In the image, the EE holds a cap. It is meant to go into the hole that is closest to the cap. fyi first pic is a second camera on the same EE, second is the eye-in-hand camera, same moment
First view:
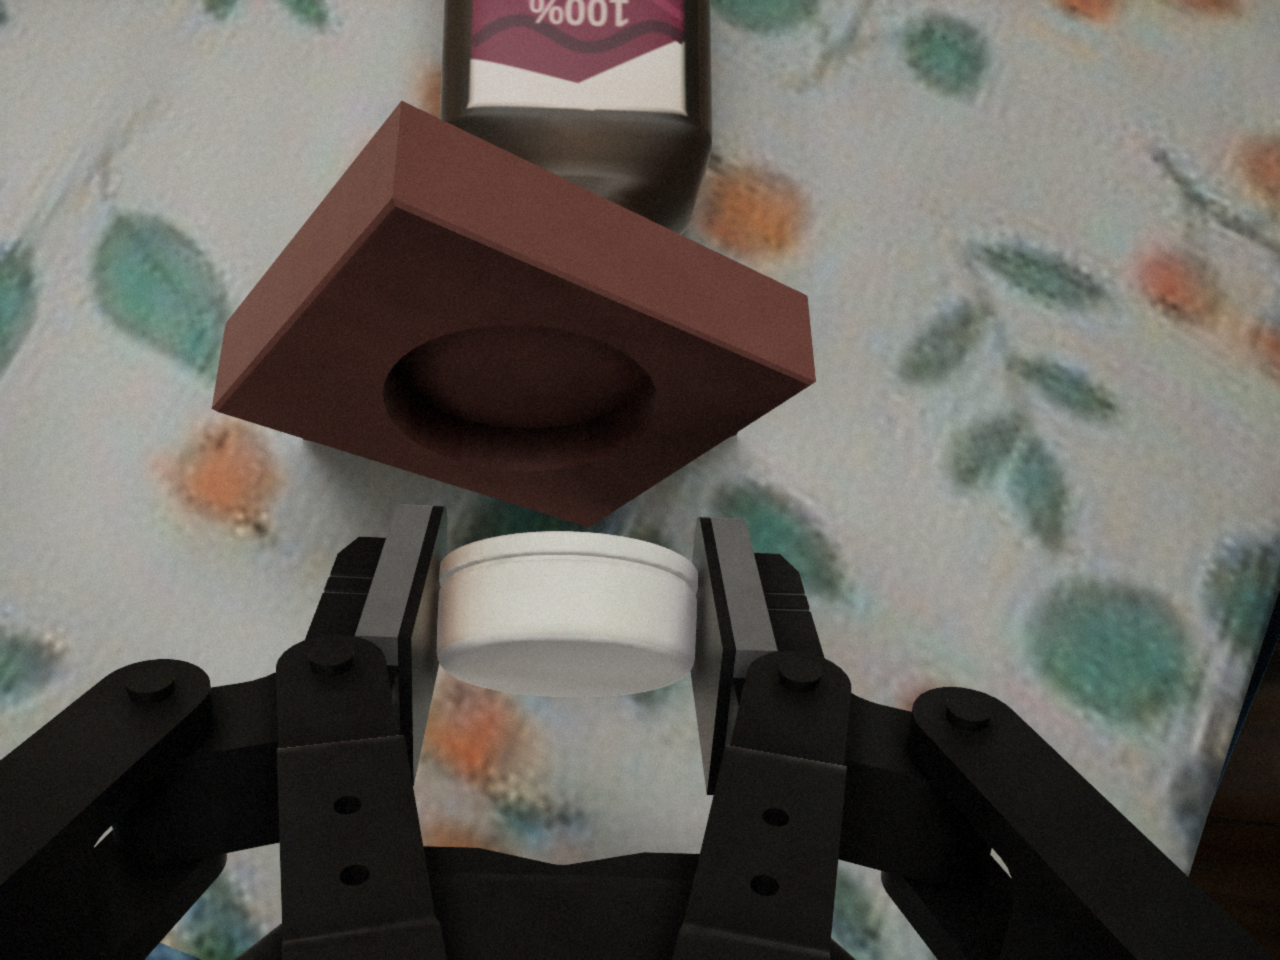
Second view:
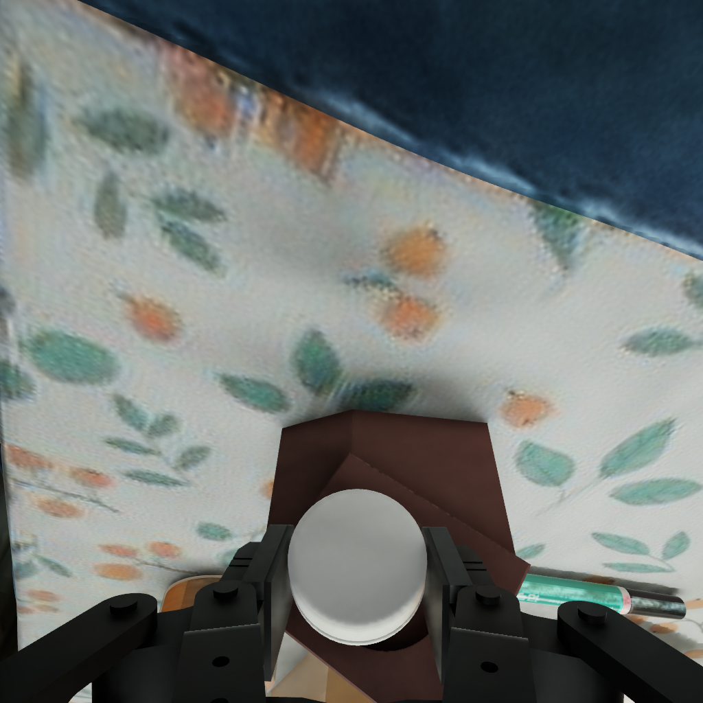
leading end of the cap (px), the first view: (569, 573)
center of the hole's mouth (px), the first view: (521, 404)
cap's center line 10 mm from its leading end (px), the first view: (566, 641)
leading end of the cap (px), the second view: (357, 569)
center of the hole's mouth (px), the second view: (383, 576)
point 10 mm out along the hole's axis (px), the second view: (384, 570)
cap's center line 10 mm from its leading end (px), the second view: (357, 558)
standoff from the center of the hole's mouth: 30.9 mm
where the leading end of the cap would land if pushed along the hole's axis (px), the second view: (360, 588)
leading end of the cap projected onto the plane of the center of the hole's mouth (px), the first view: (570, 393)
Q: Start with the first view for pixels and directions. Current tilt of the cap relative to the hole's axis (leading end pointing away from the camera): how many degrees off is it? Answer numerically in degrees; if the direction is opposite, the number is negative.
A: -7
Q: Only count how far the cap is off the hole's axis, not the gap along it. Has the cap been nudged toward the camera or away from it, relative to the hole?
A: Toward it
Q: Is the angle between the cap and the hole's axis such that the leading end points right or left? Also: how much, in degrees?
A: right, 1°
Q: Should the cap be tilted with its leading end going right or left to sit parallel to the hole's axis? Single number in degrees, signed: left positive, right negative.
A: 1
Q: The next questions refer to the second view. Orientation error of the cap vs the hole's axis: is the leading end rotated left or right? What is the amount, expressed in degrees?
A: left, 1°
